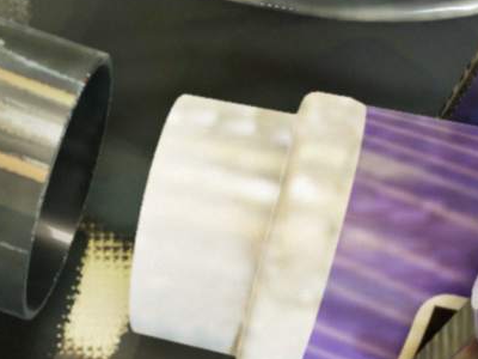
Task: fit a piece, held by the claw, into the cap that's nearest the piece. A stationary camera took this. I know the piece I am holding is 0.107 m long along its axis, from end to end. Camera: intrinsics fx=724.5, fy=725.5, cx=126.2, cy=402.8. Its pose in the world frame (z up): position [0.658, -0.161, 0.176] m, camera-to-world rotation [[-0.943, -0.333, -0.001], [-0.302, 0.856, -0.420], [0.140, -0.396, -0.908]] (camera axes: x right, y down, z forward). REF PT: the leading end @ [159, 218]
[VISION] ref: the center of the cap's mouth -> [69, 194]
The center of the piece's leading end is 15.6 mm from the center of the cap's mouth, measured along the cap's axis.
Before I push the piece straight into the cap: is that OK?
Not yet. Swing the piece's tail end 6.8° down in the image and 6.7° away from the camera, pivoting on its leading end. Move the piece 1 mm down in the image and 1 mm away from the camera. Then guide it straight in.
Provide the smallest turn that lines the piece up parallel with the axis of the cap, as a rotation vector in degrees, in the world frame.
[0, -9, -1]
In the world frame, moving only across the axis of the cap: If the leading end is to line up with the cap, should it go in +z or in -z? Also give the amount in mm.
-z, 2 mm
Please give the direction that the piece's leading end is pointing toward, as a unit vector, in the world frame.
[0.99, 0.02, -0.17]
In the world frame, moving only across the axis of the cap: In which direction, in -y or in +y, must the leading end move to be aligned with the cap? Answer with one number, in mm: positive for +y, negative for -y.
0
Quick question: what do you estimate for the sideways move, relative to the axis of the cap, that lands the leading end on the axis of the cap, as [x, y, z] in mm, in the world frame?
[0.0, 0.1, -1.8]
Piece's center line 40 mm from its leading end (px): [405, 271]
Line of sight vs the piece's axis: 81.0°
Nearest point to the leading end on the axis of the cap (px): [157, 225]
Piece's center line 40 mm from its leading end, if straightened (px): [388, 298]
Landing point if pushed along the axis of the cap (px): [70, 186]
